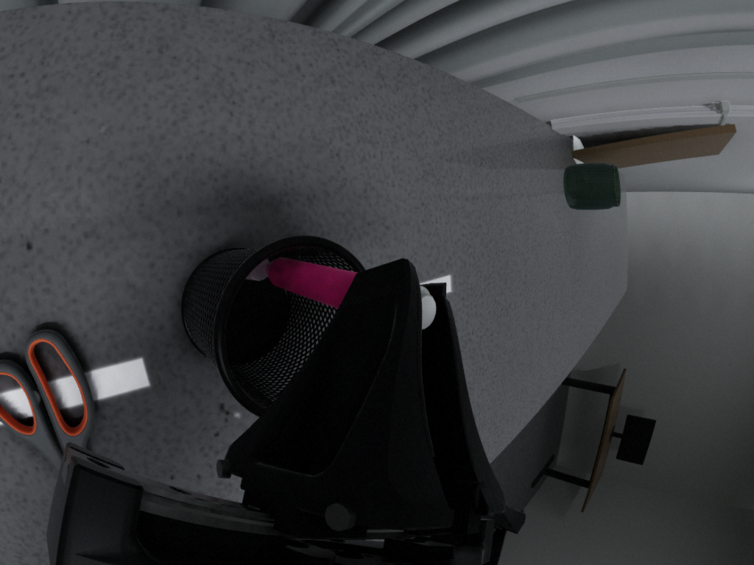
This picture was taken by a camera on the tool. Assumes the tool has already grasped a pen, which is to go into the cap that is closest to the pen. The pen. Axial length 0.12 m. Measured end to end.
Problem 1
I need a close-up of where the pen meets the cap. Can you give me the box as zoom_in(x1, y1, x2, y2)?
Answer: zoom_in(210, 220, 310, 320)
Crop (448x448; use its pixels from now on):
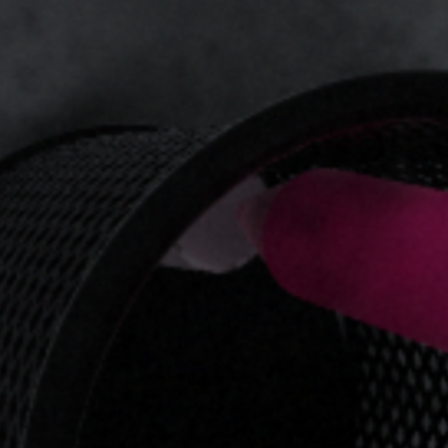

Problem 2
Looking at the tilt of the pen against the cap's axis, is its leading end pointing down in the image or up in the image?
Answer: up

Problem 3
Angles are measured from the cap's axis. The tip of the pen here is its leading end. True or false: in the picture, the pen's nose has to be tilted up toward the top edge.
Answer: False

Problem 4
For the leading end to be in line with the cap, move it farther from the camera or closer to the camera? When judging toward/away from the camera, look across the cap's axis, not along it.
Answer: farther

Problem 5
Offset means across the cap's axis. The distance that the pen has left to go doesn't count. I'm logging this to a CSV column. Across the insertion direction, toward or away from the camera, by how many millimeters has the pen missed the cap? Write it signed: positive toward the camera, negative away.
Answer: 1.9

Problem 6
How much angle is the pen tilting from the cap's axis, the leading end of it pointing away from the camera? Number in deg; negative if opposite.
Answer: +0.1

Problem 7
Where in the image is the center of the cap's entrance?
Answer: [219, 214]

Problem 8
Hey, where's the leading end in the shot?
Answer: [244, 212]

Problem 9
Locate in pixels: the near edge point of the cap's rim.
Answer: [170, 210]

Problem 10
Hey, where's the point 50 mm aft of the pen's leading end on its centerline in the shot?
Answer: [439, 268]

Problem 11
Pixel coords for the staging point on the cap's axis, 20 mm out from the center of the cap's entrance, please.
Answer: [281, 219]

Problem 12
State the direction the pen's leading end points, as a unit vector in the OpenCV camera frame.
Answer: [-0.66, -0.15, 0.73]

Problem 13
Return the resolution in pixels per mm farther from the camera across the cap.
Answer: 6.6

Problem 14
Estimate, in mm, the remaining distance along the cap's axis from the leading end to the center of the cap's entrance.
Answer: 13.0 mm

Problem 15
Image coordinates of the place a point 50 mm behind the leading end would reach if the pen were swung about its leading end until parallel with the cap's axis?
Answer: [445, 229]

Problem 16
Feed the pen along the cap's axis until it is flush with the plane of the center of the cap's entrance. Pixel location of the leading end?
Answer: [206, 209]
